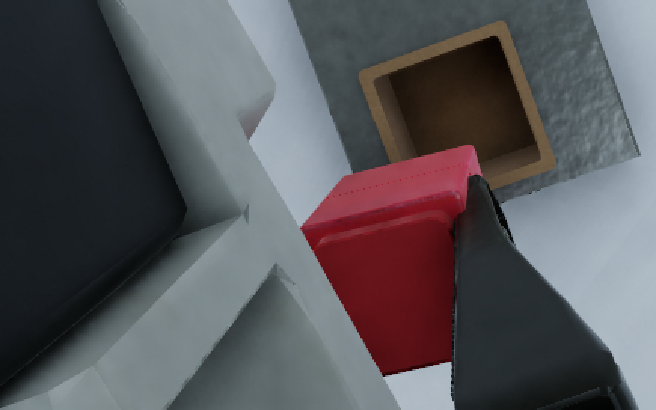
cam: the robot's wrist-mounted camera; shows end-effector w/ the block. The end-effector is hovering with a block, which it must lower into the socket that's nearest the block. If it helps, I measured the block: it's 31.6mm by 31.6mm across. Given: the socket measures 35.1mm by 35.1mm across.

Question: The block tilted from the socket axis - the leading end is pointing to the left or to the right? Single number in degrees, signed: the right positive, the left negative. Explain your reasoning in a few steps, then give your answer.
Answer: Leading end at (424, 225)
30 mm back along its center line: (404, 276)
If it were straight, that would be at (408, 271)
The difference has a component of 3.7 px to the left
At about 5.2 px/mm, that's 3.7 / 5.2 = 0.7 mm
Its tail end leans asin(0.7 / 30) = 1° that way, so its leading end points to the right
=> +1
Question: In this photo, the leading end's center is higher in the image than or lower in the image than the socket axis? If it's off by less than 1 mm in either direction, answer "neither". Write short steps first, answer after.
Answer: Leading end at (424, 225), socket at (457, 119)
Gap along the axis ≈ 30.5 mm
Pushed straight in, it lands at (436, 192)
Its miss has a component of 73.5 px toward the bottom of the picture
Scale that way ≈ 3.75 px/mm
Offset = 73.5 / 3.75 = 19.6 mm
=> Lower
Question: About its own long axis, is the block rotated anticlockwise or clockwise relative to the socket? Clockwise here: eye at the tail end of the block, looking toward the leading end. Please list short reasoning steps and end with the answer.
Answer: Across its leading end, its midline runs from (359, 241) to (491, 209)
Matched to the socket, that would run from (360, 247) to (489, 204)
So it's rolled about 5° clockwise
=> Clockwise
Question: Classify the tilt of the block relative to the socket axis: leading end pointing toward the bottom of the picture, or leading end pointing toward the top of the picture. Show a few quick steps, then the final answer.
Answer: Leading end at (424, 225)
30 mm back along its center line: (404, 276)
If it were straight, that would be at (408, 271)
The difference has a component of 5.9 px toward the bottom of the picture
At about 5.1 px/mm, that's 5.9 / 5.1 = 1.2 mm
Its tail end leans asin(1.2 / 30) = 2° that way, so its leading end points toward the top of the picture
=> Up
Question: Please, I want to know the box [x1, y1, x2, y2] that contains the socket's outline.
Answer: [371, 34, 542, 203]
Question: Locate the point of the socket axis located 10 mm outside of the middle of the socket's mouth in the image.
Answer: (454, 125)
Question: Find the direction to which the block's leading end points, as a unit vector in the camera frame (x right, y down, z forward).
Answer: [0.08, -0.11, 0.99]
